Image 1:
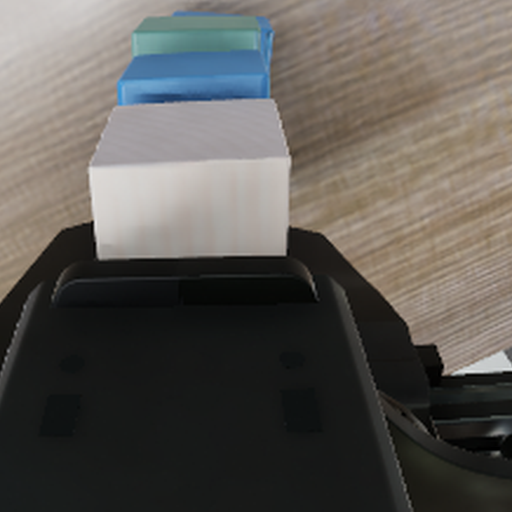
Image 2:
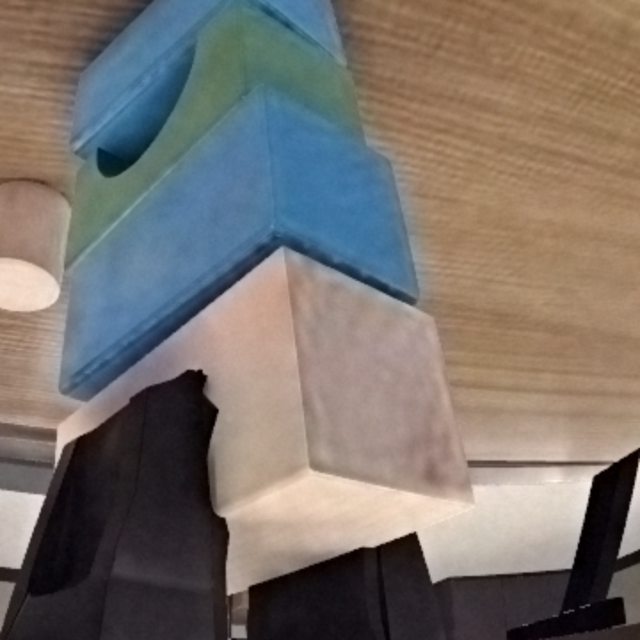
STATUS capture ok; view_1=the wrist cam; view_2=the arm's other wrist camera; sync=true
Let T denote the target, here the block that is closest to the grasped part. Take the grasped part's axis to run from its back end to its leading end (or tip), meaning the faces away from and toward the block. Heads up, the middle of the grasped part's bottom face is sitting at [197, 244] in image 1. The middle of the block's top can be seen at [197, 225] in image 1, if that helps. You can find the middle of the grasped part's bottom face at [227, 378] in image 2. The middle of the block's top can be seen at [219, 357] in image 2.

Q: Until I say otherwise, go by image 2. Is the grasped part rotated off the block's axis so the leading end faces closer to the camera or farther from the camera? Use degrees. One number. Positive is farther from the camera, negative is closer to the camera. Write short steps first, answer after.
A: Leading end at [227, 378]
20 mm back along its center line: [232, 497]
If it were straight, that would be at [226, 499]
The difference has a component of 2.1 px closer to the camera
At about 2.0 px/mm, that's 2.1 / 2.0 = 1.0 mm
Its back end leans asin(1.0 / 20) = 3° that way, so its leading end points farther from the camera
Answer: 3
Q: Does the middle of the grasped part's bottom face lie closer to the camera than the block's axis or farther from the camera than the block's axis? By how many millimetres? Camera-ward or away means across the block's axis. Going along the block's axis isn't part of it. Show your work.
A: Image 2: leading end at [227, 378], block at [219, 357]
Image 1: leading end at [197, 244], block at [197, 225]
Let g be the gap along the axis, d the offset away from image 2's camera, and s the offset to the right in image 2
s ≈ 1.2 mm
In image 2 it looks 3.2 mm out along the axis: 0.88 g + 0.48 d = 3.2
In image 1 it looks 3.7 mm out along the axis: 0.4 g - 0.7 d + 0.6 s = 3.7
Solving: g = 4.5 mm, d = -1.7 mm
Answer: Closer, 1.7 mm
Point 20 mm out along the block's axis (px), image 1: [196, 270]
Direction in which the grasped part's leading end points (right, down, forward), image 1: [-0.01, -0.53, 0.85]
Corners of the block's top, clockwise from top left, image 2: [54, 395], [276, 226], [426, 304], [184, 435]
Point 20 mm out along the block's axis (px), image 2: [218, 473]
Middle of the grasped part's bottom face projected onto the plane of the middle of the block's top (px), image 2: [227, 352]
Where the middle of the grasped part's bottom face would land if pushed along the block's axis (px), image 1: [197, 234]
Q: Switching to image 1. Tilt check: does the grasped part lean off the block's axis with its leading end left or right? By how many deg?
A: 0 degrees
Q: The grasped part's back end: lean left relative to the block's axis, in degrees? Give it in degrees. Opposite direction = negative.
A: 0
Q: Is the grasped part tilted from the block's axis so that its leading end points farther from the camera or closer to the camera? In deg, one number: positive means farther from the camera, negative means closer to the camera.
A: -4
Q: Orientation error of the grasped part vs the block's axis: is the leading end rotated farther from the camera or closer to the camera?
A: Closer
